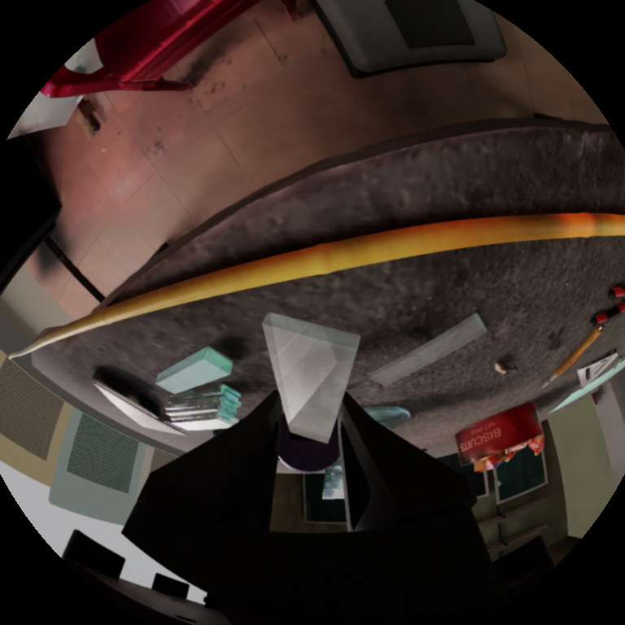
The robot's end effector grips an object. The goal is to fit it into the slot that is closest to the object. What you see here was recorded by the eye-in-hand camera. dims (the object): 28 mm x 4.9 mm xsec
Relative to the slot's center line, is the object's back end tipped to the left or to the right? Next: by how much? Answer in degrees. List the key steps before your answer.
Leading end at (309, 435)
50 mm back along its center line: (309, 412)
If it were straight, that would be at (315, 412)
The difference has a component of 5.8 px to the left
At about 1.95 px/mm, that's 5.8 / 1.95 = 3.0 mm
Its back end leans asin(3.0 / 50) = 3° that way, so its leading end points to the right
Final answer: 3 deg left
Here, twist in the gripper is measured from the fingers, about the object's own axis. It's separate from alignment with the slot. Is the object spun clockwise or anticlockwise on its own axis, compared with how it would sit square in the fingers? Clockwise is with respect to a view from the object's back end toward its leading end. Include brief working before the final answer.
Across its leading end, its midline runs from (290, 428) to (328, 440)
Square in the fingers, that would run from (289, 434) to (329, 435)
So it's rolled about 18° clockwise
Final answer: clockwise
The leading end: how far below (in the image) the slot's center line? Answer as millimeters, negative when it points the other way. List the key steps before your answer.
Leading end at (309, 435), slot at (309, 436)
Gap along the axis ≈ 2.5 mm
Pushed straight in, it lands at (309, 436)
Its miss has a component of 0.3 px toward the top of the picture
Scale that way ≈ 1.32 px/mm
Offset = 0.3 / 1.32 = 0.2 mm
Final answer: -0.2
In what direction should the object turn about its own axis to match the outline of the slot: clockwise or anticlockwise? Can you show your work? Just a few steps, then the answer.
Across its leading end, its midline runs from (290, 428) to (328, 440)
Matched to the slot, that would run from (289, 434) to (329, 435)
So it's rolled about 17° clockwise
Final answer: anticlockwise
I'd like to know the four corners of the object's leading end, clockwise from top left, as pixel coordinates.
(292, 425), (329, 437), (327, 444), (289, 432)
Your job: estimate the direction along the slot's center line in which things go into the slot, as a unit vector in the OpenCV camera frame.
[-0.07, 0.68, 0.73]
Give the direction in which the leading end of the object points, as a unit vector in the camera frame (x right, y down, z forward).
[-0.01, 0.68, 0.73]
